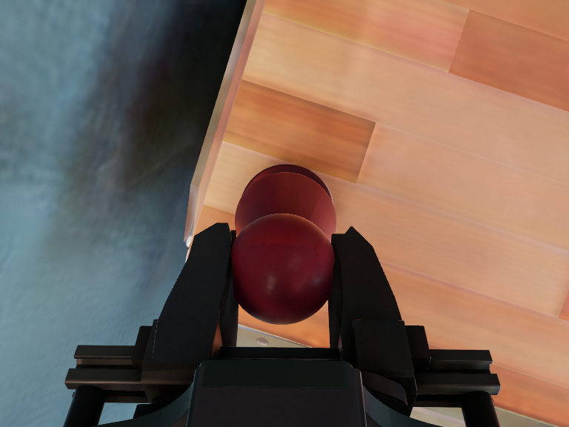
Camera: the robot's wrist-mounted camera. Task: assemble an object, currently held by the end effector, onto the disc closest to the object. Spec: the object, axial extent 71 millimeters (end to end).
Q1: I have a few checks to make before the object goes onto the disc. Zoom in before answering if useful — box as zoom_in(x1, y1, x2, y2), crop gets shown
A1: zoom_in(170, 110, 360, 300)
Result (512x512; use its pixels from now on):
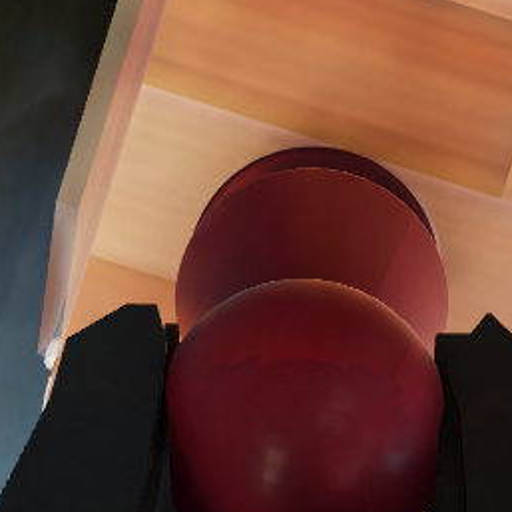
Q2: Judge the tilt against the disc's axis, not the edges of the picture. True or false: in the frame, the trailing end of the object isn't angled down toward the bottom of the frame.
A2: False
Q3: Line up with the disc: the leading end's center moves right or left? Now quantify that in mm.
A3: 0.0 mm
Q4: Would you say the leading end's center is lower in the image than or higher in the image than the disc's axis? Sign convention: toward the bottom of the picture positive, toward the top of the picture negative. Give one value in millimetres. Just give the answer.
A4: 2.6
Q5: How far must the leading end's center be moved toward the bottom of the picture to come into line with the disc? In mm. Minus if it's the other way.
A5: -2.6
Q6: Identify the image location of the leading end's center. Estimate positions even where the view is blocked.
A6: (311, 301)
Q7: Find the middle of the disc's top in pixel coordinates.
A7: (313, 273)
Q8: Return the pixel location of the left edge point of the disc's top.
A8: (185, 273)
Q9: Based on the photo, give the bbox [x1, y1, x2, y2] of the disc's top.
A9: [186, 146, 440, 398]
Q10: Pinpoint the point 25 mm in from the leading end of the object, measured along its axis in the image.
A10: (308, 349)
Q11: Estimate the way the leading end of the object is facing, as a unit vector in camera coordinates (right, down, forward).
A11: [0.02, -0.23, 0.97]
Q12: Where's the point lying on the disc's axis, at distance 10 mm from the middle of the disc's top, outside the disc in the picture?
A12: (312, 277)
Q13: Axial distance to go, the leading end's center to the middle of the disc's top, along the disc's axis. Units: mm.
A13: Hard to tell when looking along the axis: about 9 to 32 mm. A side view would settle it.
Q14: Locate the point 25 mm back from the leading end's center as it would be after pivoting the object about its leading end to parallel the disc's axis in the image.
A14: (309, 319)
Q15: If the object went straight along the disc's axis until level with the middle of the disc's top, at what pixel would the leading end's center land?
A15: (312, 290)
